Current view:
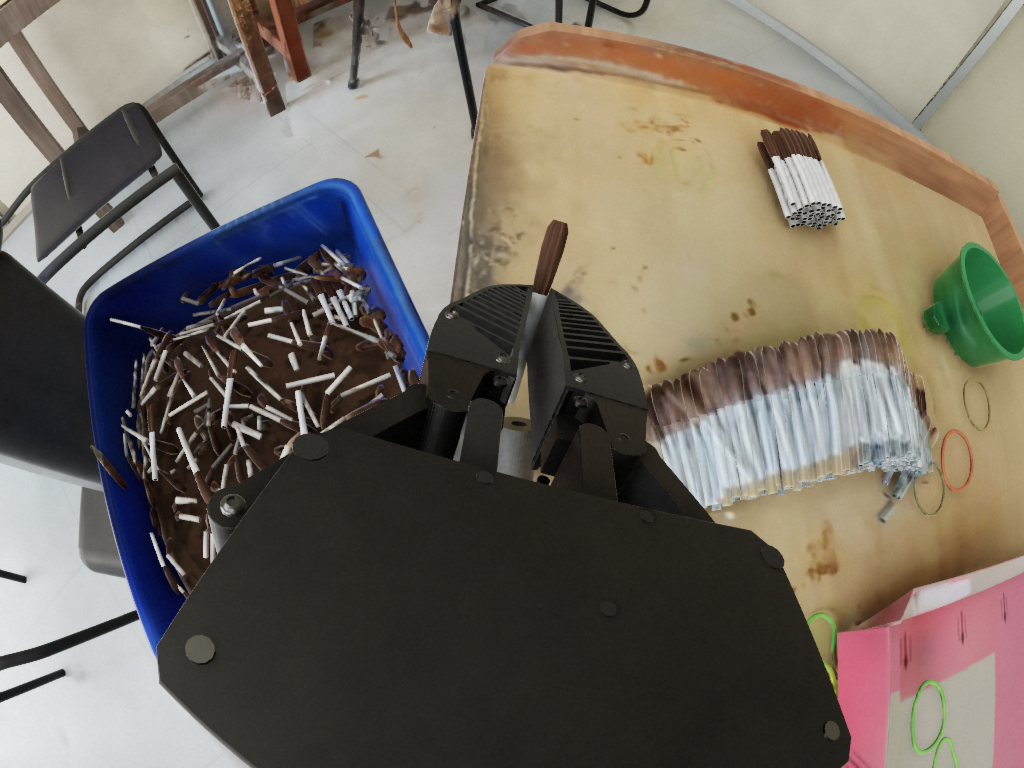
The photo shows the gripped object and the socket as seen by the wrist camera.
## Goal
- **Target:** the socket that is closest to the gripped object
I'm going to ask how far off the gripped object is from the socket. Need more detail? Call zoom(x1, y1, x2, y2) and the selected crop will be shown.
zoom(410, 300, 550, 440)
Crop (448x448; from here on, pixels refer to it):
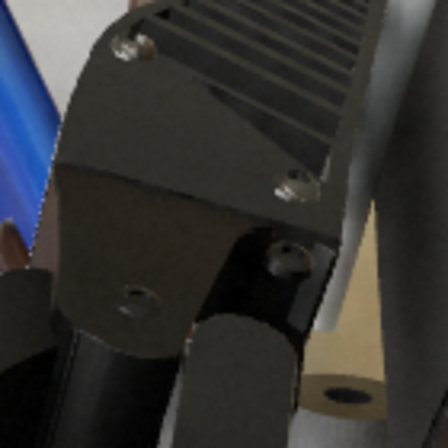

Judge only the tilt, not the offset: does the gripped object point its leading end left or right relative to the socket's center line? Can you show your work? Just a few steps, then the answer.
Leading end at [315, 324]
30 mm back along its center line: [388, 68]
If it were straight, that would be at [347, 59]
The difference has a component of 42.4 px right
At about 9.24 px/mm, that's 42.4 / 9.24 = 4.6 mm
Its rear end leans asin(4.6 / 30) = 9° that way, so its leading end points left
Final answer: left

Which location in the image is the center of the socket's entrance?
[348, 396]

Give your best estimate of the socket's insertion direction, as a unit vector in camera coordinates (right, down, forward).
[-0.11, 0.96, 0.24]

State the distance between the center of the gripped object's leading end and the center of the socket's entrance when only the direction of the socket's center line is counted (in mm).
9.1 mm

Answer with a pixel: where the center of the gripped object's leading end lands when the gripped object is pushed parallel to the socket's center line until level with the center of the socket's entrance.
[306, 400]

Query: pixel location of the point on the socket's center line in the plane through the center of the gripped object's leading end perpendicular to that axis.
[357, 321]

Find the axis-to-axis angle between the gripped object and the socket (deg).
9°

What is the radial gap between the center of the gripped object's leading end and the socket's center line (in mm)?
5.8 mm
